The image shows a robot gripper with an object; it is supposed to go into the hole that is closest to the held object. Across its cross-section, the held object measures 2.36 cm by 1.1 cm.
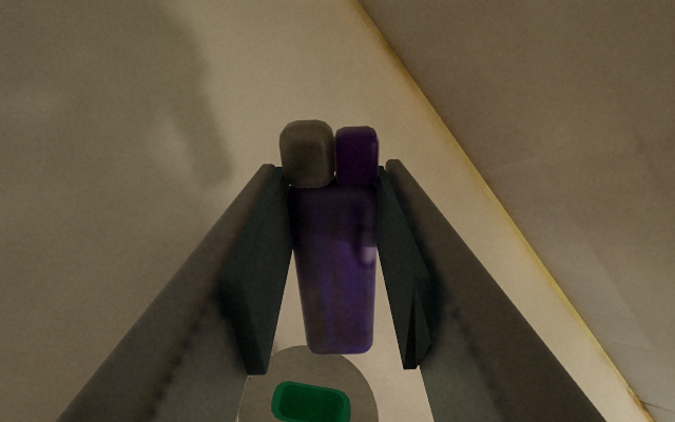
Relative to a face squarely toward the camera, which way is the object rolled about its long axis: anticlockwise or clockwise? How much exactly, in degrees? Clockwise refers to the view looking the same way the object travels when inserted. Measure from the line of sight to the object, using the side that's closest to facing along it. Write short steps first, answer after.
Across its leading end, its midline runs from (312, 346) to (367, 344)
Square to the camera, that would run from (312, 347) to (367, 343)
So it's rolled about 2° clockwise
Answer: clockwise, 2 degrees
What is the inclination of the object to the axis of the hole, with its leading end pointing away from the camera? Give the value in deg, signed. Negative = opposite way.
+8
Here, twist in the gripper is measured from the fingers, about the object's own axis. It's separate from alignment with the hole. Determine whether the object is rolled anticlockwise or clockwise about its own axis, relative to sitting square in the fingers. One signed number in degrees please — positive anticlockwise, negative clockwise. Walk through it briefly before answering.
Across its leading end, its midline runs from (312, 346) to (367, 344)
Square in the fingers, that would run from (312, 346) to (367, 344)
So it's rolled about 0°
Answer: 0
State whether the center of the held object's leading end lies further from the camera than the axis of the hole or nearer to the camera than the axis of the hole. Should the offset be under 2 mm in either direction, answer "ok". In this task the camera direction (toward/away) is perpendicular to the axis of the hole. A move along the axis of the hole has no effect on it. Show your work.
Leading end at (340, 345), hole at (311, 404)
Gap along the axis ≈ 23.1 mm
Pushed straight in, it lands at (327, 385)
Its miss has a component of 23.5 px further from the camera
Scale that way ≈ 2.57 px/mm
Offset = 23.5 / 2.57 = 9.1 mm
Answer: further
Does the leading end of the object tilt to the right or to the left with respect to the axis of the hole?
right
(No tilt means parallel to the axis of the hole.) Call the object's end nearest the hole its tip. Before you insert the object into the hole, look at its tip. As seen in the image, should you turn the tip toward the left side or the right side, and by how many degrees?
The left side, 13 degrees
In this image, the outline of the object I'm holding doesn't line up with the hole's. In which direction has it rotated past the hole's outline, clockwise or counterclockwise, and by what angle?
Counterclockwise, 3°.
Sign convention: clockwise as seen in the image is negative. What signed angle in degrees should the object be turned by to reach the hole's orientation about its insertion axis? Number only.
-3
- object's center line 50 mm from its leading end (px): (334, 231)
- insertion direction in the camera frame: [-0.22, 0.88, 0.42]
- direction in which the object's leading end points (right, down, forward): [0.04, 0.86, 0.51]
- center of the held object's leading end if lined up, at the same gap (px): (324, 363)
